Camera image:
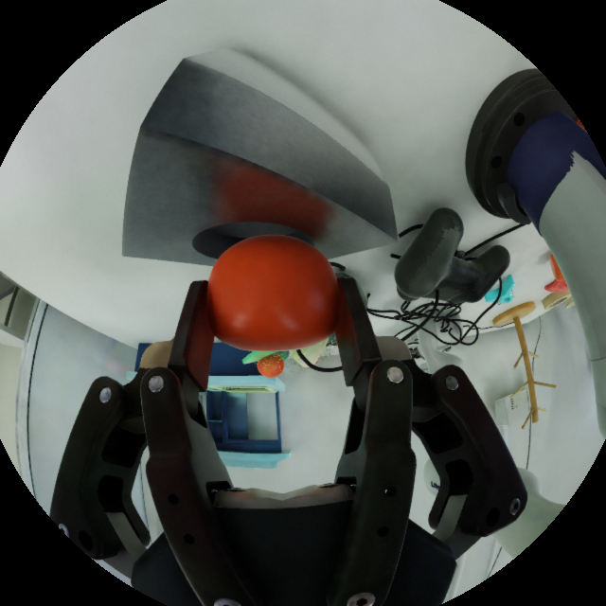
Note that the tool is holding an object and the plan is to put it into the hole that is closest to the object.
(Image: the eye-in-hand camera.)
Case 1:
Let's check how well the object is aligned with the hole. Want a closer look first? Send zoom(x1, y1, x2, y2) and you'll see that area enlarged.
zoom(120, 160, 380, 420)
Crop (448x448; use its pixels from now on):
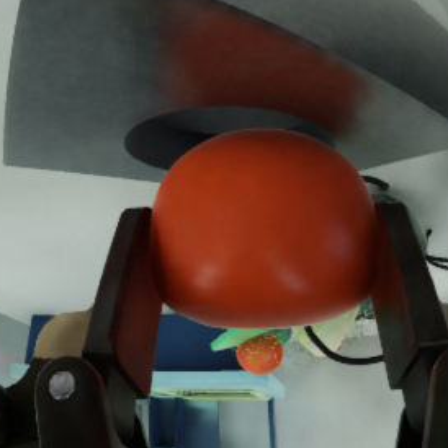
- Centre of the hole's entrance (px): [230, 150]
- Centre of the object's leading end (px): [261, 148]
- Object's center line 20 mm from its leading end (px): [262, 225]
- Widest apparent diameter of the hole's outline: 212 px
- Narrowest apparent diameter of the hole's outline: 70 px
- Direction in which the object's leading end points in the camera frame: [-0.03, -1.00, 0.07]
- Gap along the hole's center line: 0.7 mm
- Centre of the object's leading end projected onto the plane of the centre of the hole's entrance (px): [262, 146]
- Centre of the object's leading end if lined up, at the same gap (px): [230, 152]
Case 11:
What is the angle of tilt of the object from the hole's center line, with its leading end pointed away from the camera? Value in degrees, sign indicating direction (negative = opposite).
-1
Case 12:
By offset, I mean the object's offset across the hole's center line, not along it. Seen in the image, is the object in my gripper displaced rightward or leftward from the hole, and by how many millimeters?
Rightward, 8.3 mm
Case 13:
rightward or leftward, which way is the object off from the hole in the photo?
rightward
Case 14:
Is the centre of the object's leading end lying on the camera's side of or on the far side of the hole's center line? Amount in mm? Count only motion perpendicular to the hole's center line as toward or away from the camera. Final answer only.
3.5 mm to the camera's side
